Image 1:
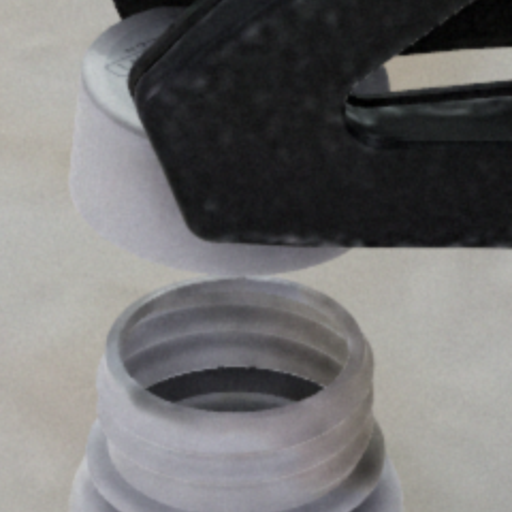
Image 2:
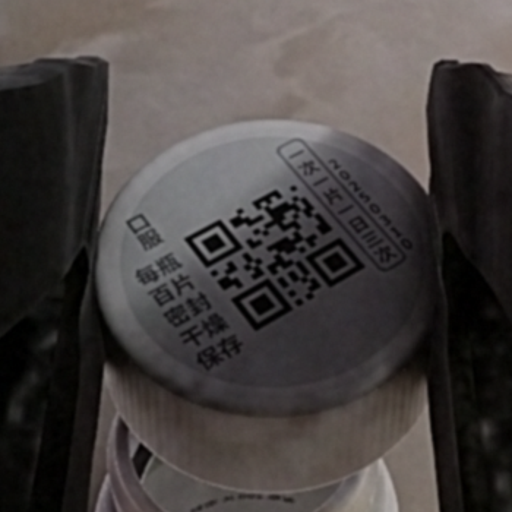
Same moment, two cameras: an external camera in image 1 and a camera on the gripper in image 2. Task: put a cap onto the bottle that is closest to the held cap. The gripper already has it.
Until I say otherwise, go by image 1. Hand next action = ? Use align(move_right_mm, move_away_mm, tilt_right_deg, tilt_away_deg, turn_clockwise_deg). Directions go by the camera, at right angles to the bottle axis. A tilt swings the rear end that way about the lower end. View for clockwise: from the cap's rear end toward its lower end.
align(0.6, -2.4, -4, -1, 0)
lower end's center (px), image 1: [226, 192]
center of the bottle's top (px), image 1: [235, 343]
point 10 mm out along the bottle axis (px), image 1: [234, 243]
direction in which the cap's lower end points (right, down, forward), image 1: [-0.04, 0.82, 0.56]
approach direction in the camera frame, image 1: [0.03, 0.82, 0.58]
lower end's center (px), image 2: [274, 335]
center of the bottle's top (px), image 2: [244, 428]
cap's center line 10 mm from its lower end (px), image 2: [274, 262]
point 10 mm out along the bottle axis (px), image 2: [242, 363]
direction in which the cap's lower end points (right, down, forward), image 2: [-0.07, 0.62, 0.78]
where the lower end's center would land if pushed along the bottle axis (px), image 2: [274, 426]
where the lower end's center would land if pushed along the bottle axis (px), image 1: [227, 326]
